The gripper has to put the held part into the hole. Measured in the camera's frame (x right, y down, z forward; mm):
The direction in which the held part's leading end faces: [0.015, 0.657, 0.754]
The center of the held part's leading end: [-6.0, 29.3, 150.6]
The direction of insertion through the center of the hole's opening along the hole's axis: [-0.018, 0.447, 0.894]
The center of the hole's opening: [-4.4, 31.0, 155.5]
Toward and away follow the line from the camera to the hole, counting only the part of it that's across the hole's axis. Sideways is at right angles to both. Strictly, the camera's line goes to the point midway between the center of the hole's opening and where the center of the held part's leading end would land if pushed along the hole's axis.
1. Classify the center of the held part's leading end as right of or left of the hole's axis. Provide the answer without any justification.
left

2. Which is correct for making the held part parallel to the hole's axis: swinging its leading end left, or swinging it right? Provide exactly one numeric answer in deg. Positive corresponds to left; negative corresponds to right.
1

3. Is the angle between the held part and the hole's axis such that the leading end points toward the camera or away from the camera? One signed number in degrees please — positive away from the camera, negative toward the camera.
-15

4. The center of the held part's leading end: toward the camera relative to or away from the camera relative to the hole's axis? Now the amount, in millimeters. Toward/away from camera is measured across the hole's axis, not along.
toward, 0.6 mm
